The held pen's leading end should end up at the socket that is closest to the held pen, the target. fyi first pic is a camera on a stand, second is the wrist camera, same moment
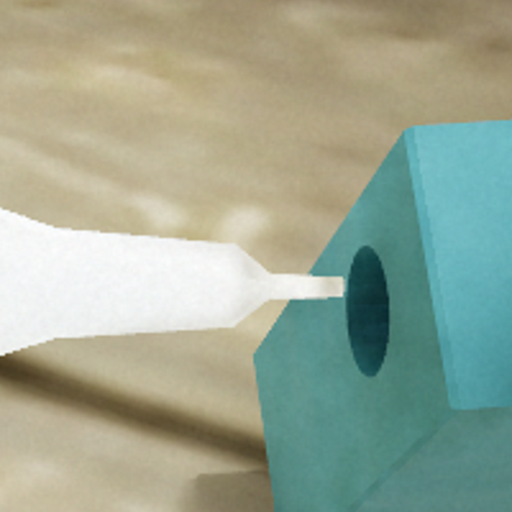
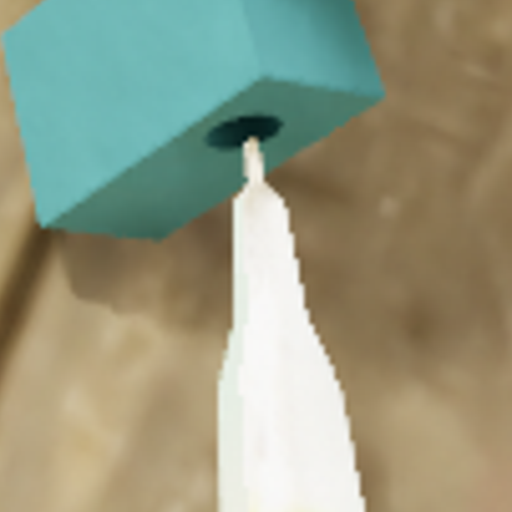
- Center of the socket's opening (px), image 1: x=367, y=311
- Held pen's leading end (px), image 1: x=342, y=287
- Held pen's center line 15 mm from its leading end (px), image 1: x=135, y=284
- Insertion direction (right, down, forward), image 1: [1.00, -0.07, 0.06]
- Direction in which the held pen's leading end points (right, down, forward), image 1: [1.00, 0.02, -0.07]
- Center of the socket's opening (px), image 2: x=243, y=132
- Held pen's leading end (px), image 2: x=251, y=141
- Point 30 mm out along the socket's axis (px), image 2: x=315, y=383
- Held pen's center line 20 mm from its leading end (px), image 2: x=270, y=310
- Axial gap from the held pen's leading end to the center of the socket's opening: 2 mm
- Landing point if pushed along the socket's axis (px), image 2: x=246, y=124
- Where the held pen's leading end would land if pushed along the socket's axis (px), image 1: x=372, y=285
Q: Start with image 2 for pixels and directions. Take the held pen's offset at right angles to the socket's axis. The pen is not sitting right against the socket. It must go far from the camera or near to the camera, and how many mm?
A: Far from the camera, by 2 mm.
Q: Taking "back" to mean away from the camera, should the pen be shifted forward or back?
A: back
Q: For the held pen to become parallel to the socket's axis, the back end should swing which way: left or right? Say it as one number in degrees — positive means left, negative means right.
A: -9.2
